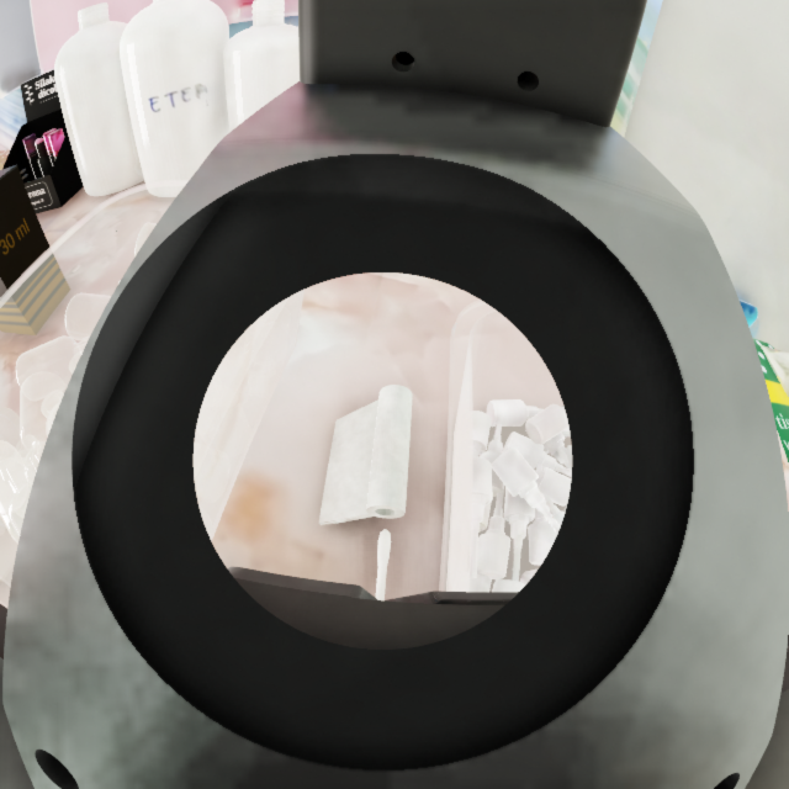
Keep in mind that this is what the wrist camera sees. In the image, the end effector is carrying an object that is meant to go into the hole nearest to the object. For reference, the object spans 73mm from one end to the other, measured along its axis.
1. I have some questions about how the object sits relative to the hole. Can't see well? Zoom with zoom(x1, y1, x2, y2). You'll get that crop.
zoom(320, 480, 450, 610)
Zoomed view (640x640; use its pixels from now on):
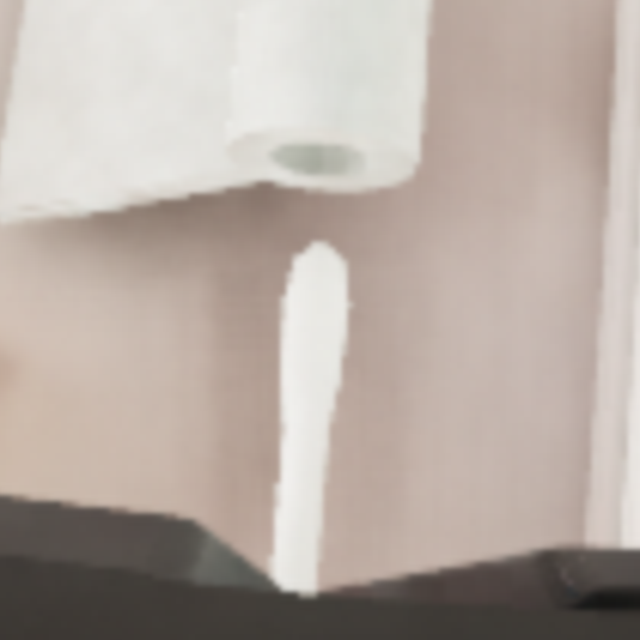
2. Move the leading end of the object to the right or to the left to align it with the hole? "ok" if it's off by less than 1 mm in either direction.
ok
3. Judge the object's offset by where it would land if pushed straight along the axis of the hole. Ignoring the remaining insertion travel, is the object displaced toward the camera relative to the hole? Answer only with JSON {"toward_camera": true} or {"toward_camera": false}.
{"toward_camera": false}
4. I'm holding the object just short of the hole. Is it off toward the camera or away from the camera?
It's off away from the camera.
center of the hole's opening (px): (321, 160)
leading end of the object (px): (321, 246)
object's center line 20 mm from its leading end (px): (297, 532)
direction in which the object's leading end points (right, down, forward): [0.07, -0.80, 0.59]
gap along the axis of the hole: 5 mm
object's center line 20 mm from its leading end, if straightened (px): (296, 532)
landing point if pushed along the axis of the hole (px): (326, 183)
